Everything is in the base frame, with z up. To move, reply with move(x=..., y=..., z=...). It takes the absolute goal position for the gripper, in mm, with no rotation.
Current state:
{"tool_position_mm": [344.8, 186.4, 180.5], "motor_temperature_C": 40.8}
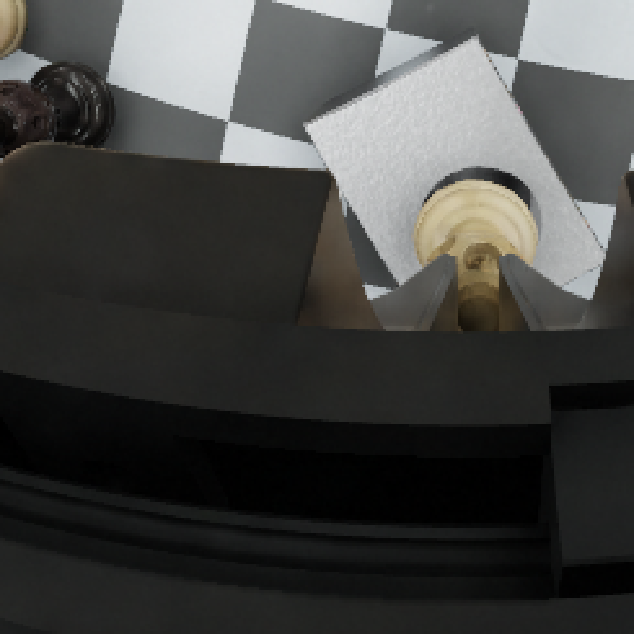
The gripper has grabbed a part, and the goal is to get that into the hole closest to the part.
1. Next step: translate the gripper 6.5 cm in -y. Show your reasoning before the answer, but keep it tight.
Now at [344.8, 186.4, 180.5]
Move by [0.0, -65.0, 0.0]
x: 344.8 + 0.0 = 344.8
y: 186.4 - 65.0 = 121.4
z: 180.5 + 0.0 = 180.5
So: move(x=344.8, y=121.4, z=180.5)
